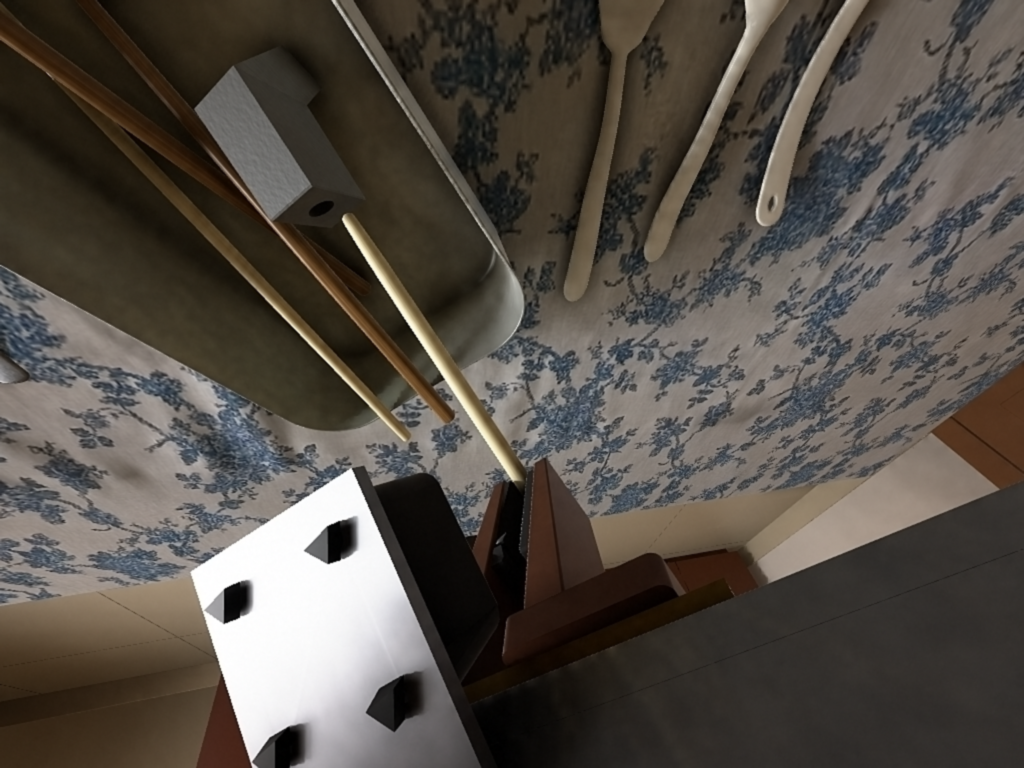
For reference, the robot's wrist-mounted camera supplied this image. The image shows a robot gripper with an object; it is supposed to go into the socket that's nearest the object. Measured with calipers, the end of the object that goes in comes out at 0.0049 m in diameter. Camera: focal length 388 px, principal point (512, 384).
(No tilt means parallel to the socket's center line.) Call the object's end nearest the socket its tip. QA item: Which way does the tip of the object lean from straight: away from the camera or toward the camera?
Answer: The tip leans 7° away from the camera.

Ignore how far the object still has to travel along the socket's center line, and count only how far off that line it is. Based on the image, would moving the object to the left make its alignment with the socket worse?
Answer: No

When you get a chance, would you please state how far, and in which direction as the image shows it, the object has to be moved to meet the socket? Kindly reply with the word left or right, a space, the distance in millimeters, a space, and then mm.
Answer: left 5.1 mm

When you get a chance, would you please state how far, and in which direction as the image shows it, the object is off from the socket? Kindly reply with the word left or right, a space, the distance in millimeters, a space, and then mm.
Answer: right 5.1 mm
